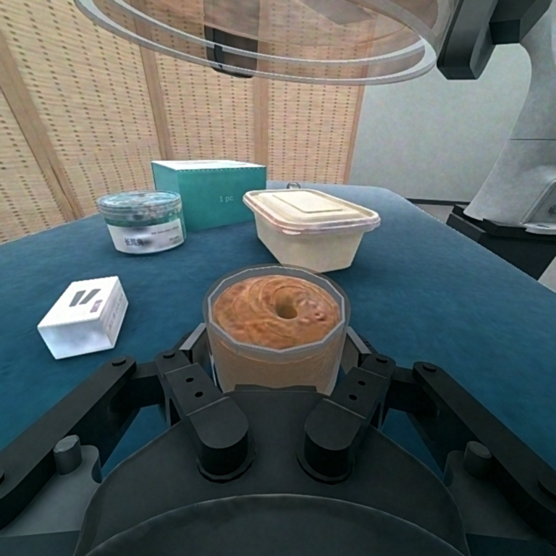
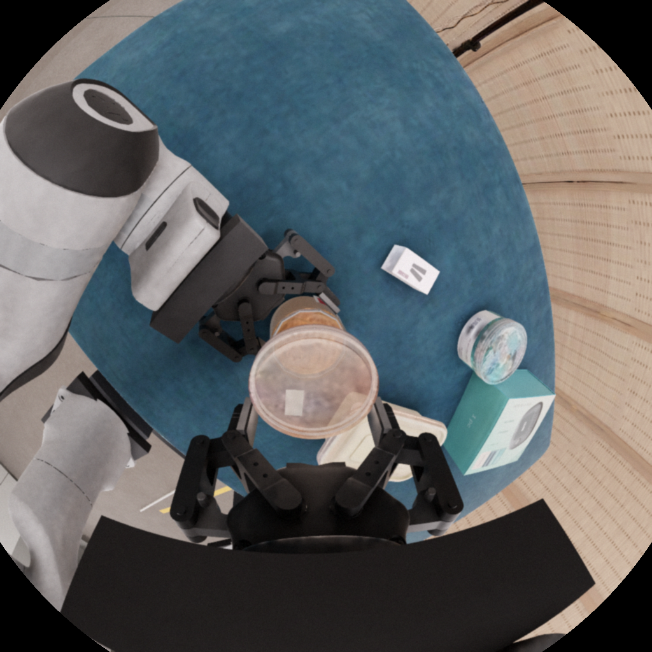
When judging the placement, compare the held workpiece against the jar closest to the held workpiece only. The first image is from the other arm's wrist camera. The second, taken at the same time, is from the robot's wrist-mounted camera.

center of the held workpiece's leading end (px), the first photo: [268, 56]
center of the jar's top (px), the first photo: [276, 298]
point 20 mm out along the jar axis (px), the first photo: [277, 267]
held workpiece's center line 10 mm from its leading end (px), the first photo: [271, 4]
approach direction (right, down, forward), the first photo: [-0.03, 0.86, 0.52]
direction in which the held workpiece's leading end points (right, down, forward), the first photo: [-0.11, 0.81, 0.57]
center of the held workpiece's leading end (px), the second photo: [313, 383]
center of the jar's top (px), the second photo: [309, 346]
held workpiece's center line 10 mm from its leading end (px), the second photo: [313, 391]
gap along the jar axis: 98.5 mm
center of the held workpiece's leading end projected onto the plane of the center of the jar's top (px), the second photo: [301, 331]
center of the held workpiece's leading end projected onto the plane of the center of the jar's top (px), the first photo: [266, 319]
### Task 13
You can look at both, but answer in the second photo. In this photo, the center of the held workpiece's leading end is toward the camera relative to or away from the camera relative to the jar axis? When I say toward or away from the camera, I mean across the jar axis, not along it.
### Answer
toward
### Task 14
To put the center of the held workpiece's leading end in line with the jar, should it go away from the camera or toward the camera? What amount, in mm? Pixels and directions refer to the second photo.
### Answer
away, 18.5 mm
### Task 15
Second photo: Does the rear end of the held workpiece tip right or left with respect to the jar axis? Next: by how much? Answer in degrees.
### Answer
left, 6 degrees
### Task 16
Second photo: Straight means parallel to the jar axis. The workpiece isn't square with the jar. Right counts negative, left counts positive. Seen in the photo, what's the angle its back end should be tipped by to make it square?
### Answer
-6°
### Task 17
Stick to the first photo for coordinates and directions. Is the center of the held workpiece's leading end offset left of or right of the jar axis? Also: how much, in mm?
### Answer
left, 5.2 mm
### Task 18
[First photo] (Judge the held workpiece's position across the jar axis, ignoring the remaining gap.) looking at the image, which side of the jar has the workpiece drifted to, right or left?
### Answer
left
